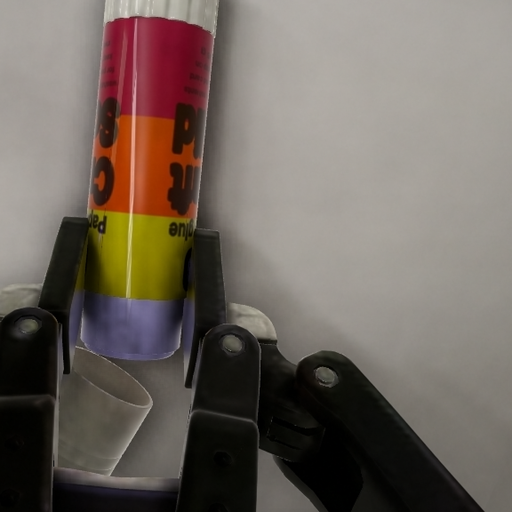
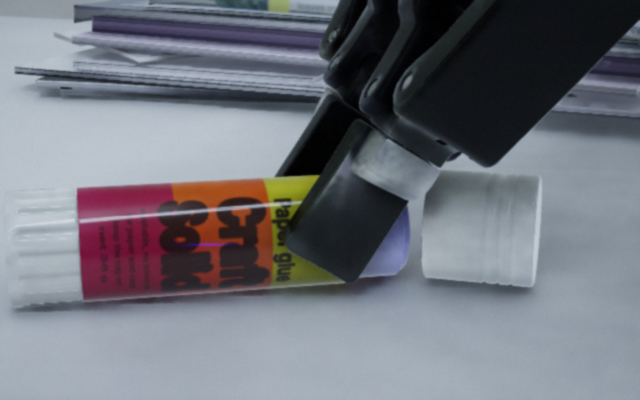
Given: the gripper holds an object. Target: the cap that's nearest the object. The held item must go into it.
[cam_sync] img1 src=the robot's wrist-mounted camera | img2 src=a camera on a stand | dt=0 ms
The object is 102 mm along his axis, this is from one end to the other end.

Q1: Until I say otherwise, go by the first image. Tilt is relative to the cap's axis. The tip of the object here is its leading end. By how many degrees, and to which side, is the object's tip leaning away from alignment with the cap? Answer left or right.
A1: 26 degrees, right
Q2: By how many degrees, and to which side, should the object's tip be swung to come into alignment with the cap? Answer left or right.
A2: 26 degrees, left
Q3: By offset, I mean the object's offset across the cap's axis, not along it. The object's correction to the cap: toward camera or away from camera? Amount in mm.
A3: Toward camera, 2 mm.
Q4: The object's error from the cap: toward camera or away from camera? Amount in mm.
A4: Away from camera, 2 mm.
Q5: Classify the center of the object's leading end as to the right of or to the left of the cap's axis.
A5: right
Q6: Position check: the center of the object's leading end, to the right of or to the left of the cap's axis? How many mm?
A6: 1 mm right
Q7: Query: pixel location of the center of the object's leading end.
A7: [129, 348]
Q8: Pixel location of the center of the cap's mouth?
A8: [107, 375]
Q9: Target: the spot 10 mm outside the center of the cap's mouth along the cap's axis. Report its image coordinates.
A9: [126, 343]
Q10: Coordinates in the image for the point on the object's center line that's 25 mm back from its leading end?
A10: [138, 257]
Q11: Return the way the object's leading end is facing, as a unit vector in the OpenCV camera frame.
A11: [-0.09, 0.99, 0.04]
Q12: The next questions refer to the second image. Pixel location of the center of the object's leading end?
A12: [398, 224]
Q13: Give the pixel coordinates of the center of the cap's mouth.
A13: [429, 223]
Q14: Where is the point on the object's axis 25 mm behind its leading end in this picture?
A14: [307, 230]
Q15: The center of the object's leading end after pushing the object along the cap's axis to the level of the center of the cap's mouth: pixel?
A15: [430, 227]
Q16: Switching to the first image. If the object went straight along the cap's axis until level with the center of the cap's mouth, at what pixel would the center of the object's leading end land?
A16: [112, 376]
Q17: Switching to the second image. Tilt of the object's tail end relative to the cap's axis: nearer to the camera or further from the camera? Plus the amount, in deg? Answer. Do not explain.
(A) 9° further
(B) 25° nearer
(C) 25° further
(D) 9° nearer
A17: B
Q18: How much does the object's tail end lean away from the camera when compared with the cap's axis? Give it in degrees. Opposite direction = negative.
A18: -25
